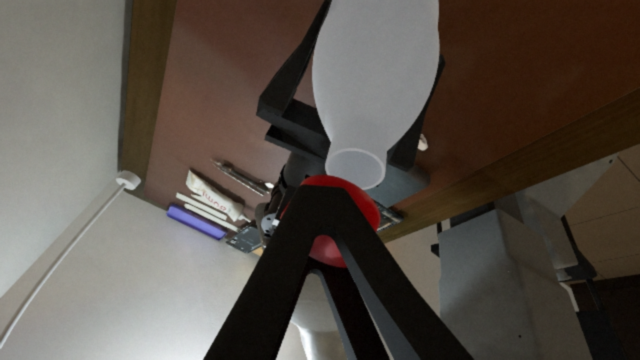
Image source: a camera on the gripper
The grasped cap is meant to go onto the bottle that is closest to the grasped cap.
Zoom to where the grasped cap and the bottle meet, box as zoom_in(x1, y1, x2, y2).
zoom_in(260, 90, 460, 290)
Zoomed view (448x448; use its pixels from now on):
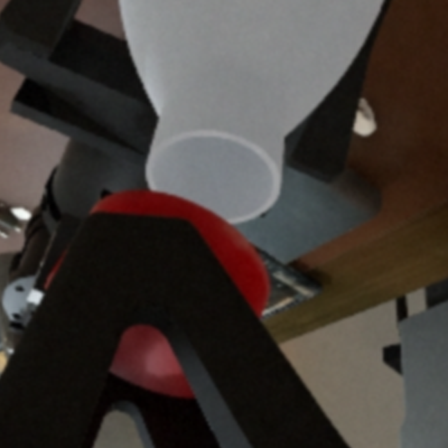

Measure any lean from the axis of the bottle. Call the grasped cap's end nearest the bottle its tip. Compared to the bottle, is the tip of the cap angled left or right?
Right.

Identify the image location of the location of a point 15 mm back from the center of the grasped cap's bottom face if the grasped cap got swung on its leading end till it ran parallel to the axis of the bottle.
[156, 344]

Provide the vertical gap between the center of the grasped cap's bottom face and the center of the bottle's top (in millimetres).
20 mm

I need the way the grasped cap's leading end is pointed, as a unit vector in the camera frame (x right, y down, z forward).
[0.42, -0.67, 0.61]

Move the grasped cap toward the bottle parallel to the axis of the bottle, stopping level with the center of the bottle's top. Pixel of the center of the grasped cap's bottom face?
[194, 170]

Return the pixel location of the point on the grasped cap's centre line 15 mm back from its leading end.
[135, 337]

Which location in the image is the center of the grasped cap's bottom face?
[174, 261]

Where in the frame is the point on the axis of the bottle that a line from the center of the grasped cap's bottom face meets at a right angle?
[193, 272]

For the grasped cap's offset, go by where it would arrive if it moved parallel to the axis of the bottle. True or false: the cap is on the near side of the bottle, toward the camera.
True

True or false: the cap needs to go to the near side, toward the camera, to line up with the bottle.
False

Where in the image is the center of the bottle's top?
[211, 181]

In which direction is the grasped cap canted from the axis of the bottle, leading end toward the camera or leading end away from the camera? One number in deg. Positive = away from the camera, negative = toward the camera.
1
